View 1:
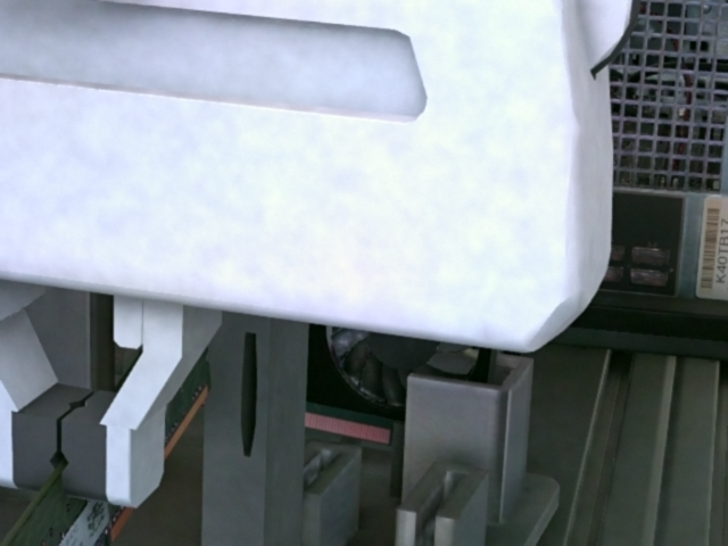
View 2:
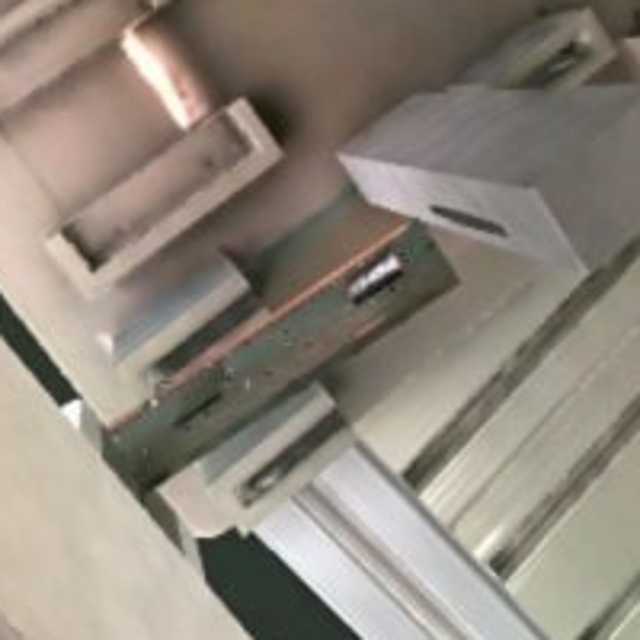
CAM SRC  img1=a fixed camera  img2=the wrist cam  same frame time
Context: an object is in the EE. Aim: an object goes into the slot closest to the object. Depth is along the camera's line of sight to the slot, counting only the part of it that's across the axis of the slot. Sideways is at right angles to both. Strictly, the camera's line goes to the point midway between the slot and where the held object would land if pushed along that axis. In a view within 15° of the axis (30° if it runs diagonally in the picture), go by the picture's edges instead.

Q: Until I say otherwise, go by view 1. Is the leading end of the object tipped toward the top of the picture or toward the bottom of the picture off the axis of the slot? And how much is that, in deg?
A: up, 14°
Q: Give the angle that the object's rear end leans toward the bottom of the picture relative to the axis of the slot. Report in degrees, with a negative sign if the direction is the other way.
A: 14
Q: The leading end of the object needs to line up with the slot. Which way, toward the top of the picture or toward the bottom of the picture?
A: down
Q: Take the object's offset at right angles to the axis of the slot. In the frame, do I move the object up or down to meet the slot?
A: down
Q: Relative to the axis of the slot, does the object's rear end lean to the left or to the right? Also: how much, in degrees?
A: 0°
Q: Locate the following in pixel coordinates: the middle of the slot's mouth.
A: (249, 395)
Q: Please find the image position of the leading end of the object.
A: (204, 332)
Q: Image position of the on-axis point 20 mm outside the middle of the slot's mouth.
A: (217, 423)
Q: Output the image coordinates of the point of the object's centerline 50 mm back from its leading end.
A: (118, 457)
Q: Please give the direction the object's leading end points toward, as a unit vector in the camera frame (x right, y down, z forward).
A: [0.29, -0.50, 0.82]
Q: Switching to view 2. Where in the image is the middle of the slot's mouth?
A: (463, 219)
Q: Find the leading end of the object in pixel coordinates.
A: (437, 244)
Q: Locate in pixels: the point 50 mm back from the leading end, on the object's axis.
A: (192, 410)
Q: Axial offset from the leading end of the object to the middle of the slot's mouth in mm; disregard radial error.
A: 12.0 mm
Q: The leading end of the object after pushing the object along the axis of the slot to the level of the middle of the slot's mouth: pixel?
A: (491, 201)
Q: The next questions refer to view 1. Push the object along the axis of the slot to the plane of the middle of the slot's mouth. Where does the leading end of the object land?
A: (224, 317)
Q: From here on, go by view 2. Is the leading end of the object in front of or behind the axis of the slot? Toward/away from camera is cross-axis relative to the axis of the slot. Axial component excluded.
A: in front
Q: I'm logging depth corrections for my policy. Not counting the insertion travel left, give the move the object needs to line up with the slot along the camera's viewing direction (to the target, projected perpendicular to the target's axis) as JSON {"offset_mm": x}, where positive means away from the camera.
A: {"offset_mm": 19.7}
